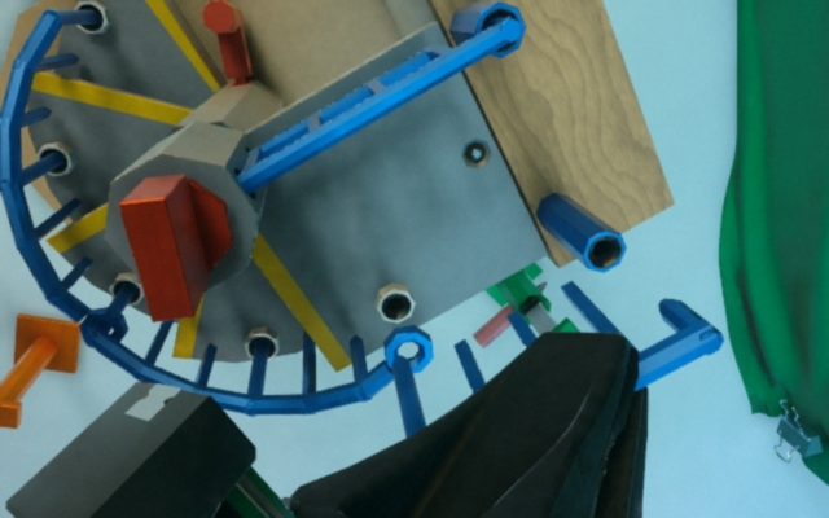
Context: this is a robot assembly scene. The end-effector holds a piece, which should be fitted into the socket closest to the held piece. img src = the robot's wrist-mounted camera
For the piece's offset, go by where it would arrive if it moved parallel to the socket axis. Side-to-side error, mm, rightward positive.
-3.5 mm
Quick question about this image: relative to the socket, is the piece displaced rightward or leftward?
It's displaced leftward.
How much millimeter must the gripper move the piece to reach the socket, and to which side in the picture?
3.5 mm to the right
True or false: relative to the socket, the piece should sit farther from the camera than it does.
True
